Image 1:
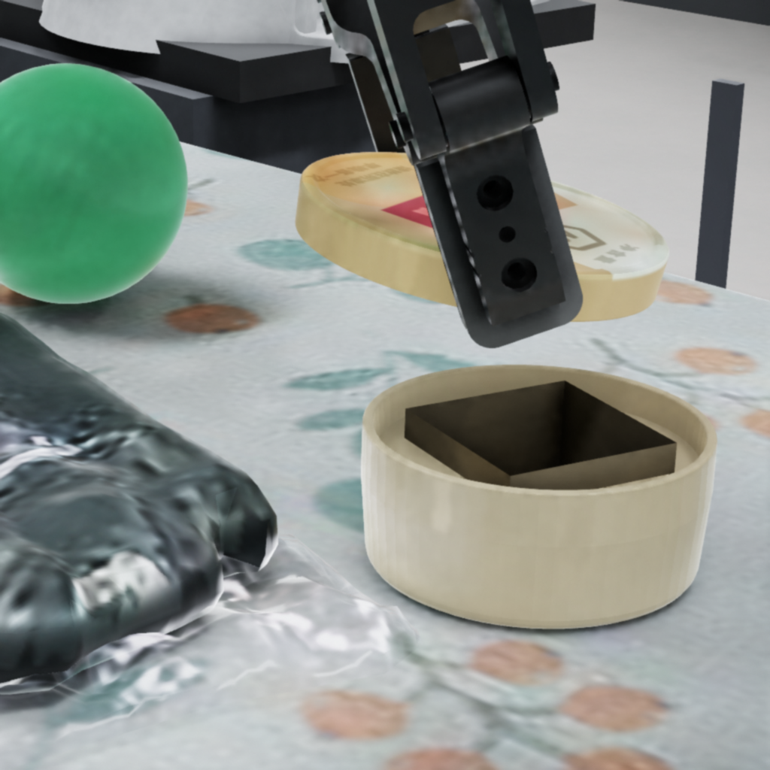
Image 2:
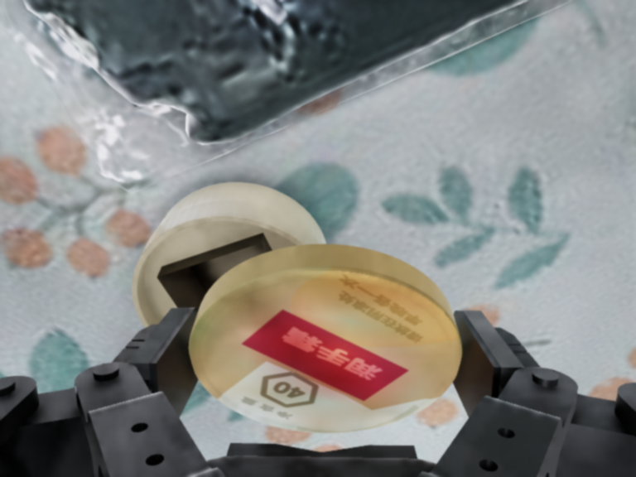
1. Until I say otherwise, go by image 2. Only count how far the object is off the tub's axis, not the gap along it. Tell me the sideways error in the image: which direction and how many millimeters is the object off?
Right, 29.6 mm
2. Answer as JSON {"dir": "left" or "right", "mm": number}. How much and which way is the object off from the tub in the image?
{"dir": "right", "mm": 29.6}
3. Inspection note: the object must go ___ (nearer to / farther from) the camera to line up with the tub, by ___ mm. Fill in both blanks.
Farther from, 11.1 mm
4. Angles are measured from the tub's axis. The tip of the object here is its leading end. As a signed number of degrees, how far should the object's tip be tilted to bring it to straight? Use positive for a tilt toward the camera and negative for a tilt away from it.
-9°
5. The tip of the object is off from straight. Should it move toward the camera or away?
away
